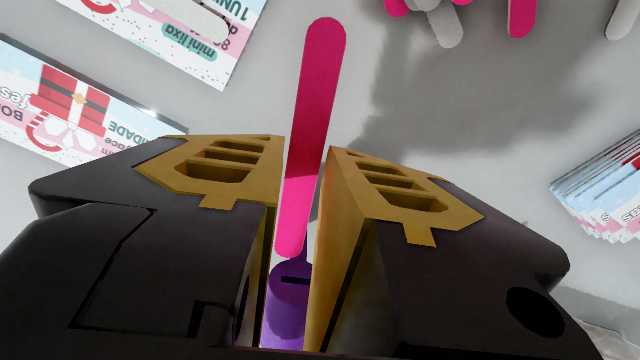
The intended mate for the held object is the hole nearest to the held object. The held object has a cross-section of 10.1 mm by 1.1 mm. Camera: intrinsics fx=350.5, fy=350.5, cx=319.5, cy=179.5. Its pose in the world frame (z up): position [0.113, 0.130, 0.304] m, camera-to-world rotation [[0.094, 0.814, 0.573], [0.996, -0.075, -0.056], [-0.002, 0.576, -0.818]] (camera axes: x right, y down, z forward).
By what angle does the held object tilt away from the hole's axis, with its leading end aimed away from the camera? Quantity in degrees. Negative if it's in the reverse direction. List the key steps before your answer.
If it were straight, the held object would be seen about 42° from end-on
It's seen about 44° from end-on
Its back end leans 44 - 42 = 2° away from the camera, so its leading end points toward the camera
Answer: -2
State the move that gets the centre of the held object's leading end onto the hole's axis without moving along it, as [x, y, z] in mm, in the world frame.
[1.4, 4.9, 4.5]
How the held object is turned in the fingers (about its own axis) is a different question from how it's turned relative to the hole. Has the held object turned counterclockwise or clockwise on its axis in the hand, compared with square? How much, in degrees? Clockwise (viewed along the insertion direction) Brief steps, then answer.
Across its leading end, its midline runs from (276, 255) to (296, 258)
Square in the fingers, that would run from (276, 255) to (296, 257)
So it's rolled about 0°
Answer: 0°
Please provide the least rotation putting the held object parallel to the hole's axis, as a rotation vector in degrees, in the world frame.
[0, 2, 0]
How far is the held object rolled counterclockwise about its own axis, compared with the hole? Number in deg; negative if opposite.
0
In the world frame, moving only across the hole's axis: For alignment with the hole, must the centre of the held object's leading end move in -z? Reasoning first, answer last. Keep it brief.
Move right ≈ 5.5 mm, along [0.28, 0.96, 0.10]
Move away from the camera ≈ -4.0 mm, along [0.03, 0.09, -1.00]
z: 5.5 × 0.1 + -4.0 × -1.0 = 4.6 mm
Answer: No
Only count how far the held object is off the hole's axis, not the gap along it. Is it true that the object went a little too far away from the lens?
Yes
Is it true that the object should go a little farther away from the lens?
No
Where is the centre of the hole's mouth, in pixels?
(296, 280)
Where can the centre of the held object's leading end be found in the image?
(286, 256)
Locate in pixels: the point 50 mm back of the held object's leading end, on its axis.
(308, 134)
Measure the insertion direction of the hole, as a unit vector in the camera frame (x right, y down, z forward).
[-0.19, 0.80, 0.57]
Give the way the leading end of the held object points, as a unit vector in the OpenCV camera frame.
[-0.18, 0.82, 0.54]
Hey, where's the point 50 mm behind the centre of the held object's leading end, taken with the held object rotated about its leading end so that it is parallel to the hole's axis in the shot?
(309, 136)
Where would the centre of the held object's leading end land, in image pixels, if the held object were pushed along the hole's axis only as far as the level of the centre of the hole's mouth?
(284, 269)
